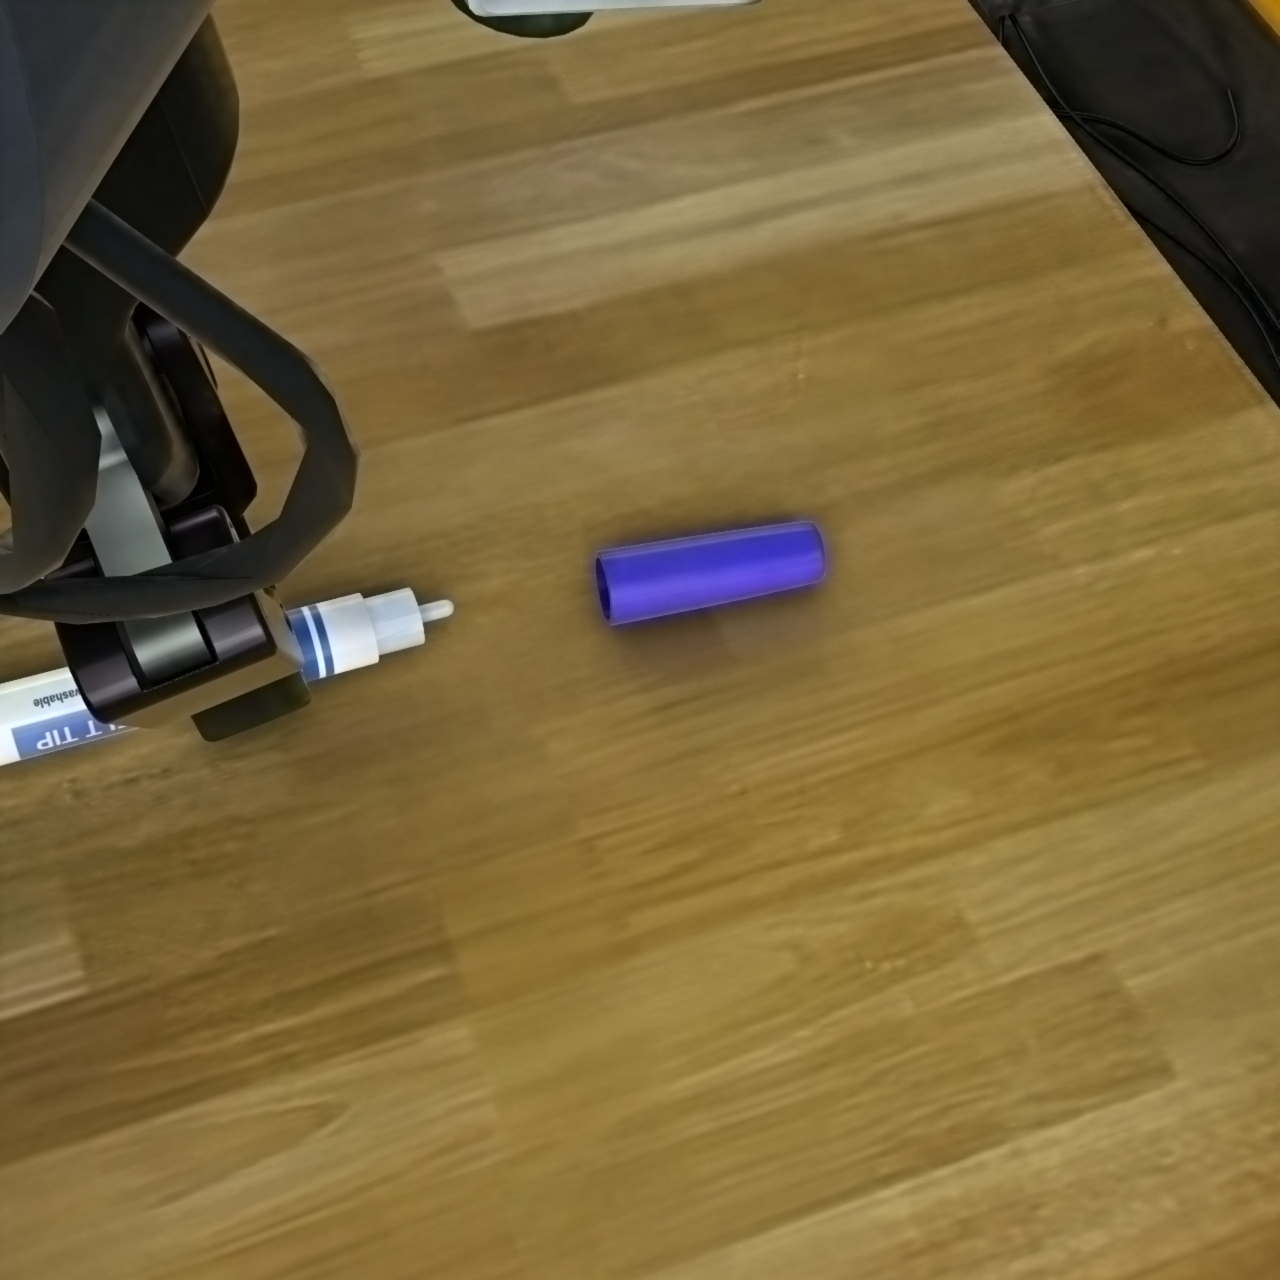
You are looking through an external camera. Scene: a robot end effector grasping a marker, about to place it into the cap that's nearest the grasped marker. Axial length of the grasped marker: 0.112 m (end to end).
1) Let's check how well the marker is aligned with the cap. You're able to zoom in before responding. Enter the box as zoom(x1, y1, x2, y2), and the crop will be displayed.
zoom(210, 320, 730, 840)
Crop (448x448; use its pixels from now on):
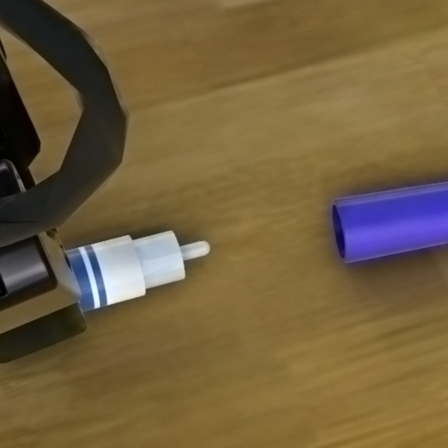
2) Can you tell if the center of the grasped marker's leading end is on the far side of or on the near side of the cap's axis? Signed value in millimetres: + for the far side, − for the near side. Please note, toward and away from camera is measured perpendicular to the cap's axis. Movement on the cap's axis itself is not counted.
-2.3
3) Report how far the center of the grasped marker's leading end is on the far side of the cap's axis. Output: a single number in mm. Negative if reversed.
-2.3
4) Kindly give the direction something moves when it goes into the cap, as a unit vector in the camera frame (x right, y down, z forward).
[0.97, -0.18, 0.16]
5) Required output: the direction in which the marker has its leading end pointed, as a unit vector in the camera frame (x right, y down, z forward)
[0.93, -0.26, 0.26]
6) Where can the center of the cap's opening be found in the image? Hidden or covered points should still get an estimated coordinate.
(338,231)
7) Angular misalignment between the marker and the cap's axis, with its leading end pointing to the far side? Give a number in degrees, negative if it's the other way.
6
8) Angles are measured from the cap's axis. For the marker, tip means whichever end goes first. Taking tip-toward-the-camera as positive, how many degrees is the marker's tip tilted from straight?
-6 degrees
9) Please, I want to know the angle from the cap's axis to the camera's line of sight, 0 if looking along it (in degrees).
81 degrees
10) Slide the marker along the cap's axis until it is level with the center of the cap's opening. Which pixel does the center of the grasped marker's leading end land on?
(338,223)
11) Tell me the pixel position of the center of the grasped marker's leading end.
(210,246)
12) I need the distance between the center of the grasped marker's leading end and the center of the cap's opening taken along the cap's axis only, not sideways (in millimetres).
30.2 mm
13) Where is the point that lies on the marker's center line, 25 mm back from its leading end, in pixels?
(103,274)
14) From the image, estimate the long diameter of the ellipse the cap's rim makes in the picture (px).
54 px
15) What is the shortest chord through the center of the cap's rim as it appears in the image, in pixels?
8 px
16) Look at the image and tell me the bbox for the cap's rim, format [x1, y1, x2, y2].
[332, 204, 345, 258]
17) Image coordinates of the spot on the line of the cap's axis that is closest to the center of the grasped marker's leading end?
(210,254)
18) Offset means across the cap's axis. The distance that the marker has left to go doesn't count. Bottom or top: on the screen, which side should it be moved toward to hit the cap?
bottom
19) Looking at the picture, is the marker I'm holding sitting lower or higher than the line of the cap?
higher
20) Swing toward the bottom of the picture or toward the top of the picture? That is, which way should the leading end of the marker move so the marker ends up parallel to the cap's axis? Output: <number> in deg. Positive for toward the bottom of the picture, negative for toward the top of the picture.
5
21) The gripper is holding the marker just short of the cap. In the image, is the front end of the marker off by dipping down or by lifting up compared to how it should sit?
up
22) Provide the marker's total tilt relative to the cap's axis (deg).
8 degrees
